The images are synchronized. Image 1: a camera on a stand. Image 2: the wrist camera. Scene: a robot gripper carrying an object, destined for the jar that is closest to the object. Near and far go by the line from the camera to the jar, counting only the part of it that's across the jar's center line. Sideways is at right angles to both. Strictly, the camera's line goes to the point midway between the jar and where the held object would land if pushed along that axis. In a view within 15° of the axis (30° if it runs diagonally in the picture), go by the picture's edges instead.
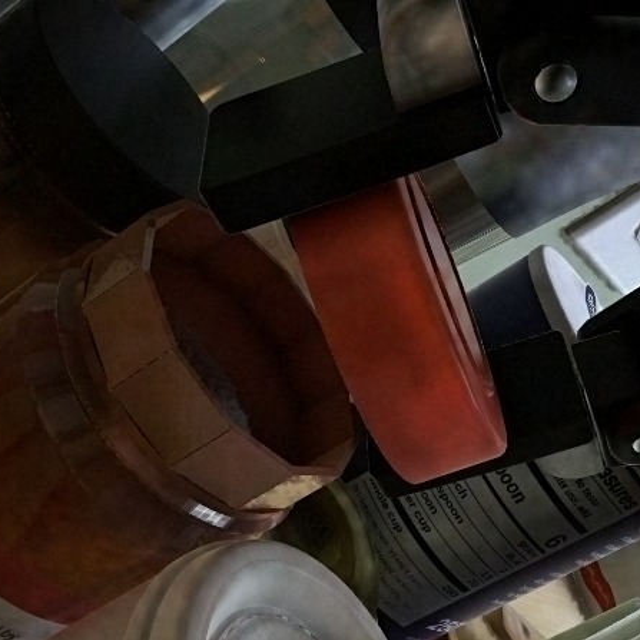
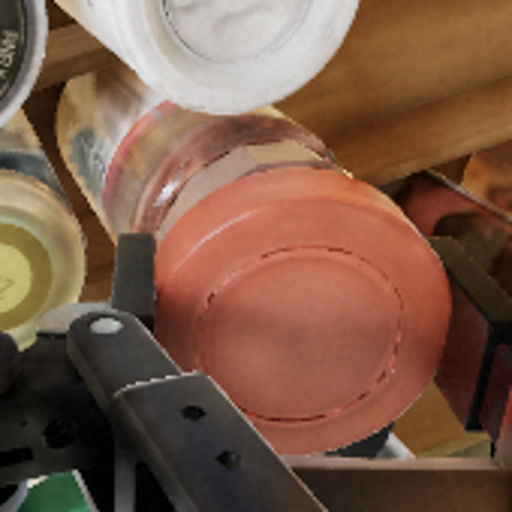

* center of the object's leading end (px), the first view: (357, 310)
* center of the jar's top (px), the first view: (262, 335)
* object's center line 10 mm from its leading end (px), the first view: (418, 288)
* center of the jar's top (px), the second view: (277, 268)
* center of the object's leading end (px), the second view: (284, 300)
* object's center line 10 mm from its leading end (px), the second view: (293, 327)
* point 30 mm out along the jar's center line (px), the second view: (346, 342)
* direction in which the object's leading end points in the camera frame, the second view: [0.00, -0.48, 0.88]
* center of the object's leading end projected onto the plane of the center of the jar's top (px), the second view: (255, 267)
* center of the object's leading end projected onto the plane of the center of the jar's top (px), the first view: (284, 356)

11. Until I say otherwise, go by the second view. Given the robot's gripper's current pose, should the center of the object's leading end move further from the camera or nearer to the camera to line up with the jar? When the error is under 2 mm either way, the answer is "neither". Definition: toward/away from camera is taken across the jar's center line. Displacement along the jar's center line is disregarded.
further

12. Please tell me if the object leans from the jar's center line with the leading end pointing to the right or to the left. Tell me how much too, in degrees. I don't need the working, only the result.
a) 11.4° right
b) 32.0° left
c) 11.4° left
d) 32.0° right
a

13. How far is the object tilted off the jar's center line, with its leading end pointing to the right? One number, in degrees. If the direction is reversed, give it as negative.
+11.4
